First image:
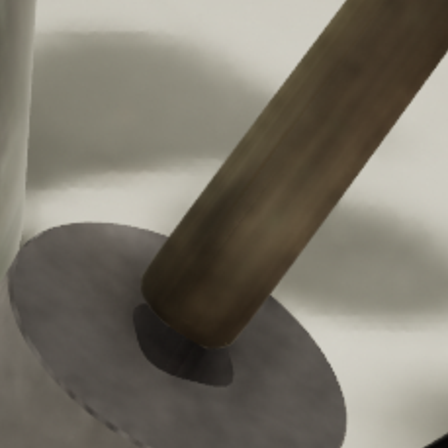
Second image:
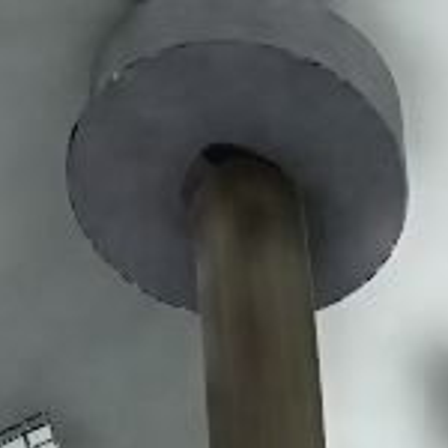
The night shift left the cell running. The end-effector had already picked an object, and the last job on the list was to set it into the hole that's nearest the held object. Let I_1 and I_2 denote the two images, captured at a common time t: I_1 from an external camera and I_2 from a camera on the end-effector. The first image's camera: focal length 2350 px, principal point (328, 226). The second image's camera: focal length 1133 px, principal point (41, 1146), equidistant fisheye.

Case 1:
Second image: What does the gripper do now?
Swing the object's back end 11 degrees left and 18 degrees to the near side, pivoting on its leading end. Shift the object 1.9 mm left and 2.6 mm to the far side. Then push it straight in.
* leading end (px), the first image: (176, 323)
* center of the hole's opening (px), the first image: (183, 344)
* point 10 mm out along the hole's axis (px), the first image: (208, 304)
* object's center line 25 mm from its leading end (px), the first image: (258, 212)
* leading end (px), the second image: (245, 186)
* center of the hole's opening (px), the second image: (235, 188)
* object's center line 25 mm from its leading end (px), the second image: (253, 269)
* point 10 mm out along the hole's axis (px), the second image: (230, 206)
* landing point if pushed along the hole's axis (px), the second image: (247, 180)
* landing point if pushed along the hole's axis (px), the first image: (167, 336)

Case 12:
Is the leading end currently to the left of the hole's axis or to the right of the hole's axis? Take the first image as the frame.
left

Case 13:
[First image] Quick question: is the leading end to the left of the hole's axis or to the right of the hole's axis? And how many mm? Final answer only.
3.1 mm left
